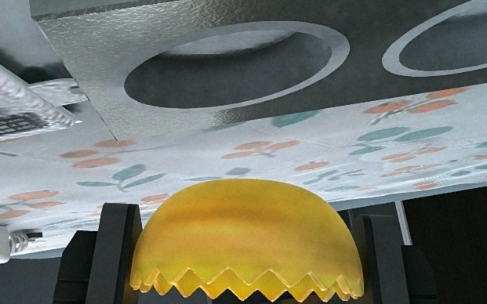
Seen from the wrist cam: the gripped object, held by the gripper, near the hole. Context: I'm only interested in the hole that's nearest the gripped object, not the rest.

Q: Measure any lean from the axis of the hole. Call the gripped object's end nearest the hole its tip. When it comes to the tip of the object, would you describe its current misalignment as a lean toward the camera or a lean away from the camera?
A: Away
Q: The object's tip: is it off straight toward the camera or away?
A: Away, by 6°.
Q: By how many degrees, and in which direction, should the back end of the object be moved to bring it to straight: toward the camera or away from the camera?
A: 6°, away from the camera
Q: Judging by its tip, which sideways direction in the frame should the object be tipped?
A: Left
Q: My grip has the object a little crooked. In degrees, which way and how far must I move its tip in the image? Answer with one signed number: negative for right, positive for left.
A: 11°
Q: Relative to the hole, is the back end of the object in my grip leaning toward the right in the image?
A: No
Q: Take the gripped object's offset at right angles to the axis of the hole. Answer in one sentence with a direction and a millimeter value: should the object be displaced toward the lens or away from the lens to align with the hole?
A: It should be displaced 2.1 mm away from the lens.
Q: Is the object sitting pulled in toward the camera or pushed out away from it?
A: Pulled in toward the camera, 2.1 mm.
